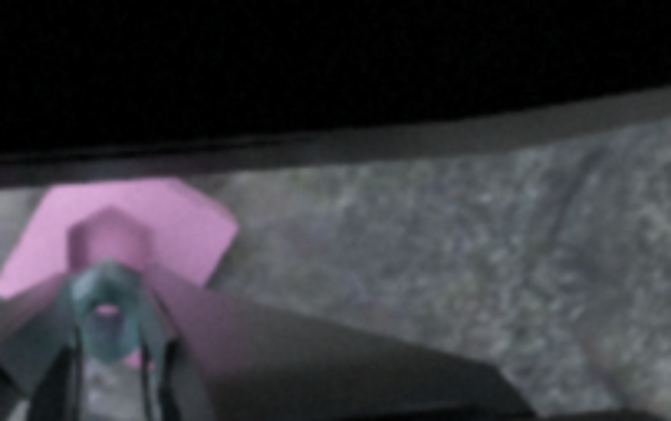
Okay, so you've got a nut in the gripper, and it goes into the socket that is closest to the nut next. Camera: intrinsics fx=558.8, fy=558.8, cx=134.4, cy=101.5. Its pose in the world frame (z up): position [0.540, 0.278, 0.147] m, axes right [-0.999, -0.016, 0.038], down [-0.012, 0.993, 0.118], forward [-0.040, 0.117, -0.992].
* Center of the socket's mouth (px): (109, 253)
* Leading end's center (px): (107, 295)
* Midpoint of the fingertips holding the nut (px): (106, 299)
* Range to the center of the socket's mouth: 13.5 cm
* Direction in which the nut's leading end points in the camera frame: [-0.03, -0.16, 0.99]
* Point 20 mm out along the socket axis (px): (108, 292)
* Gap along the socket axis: 15 mm
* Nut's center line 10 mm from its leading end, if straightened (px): (107, 319)
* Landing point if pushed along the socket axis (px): (108, 266)
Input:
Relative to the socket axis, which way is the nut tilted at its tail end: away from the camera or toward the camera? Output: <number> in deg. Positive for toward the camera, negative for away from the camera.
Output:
-2.6
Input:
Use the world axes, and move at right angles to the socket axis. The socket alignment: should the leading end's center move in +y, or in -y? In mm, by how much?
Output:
3 mm -y
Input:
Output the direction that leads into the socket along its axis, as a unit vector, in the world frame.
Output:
[0.00, 0.00, -1.00]
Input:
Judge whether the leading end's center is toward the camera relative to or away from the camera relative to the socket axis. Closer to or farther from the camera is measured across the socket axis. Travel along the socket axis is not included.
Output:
Away
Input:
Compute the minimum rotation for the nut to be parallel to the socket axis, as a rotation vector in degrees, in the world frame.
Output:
[3, -1, 0]
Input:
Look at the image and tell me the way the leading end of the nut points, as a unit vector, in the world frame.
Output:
[-0.01, -0.05, -1.00]
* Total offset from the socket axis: 3 mm
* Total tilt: 2.7°
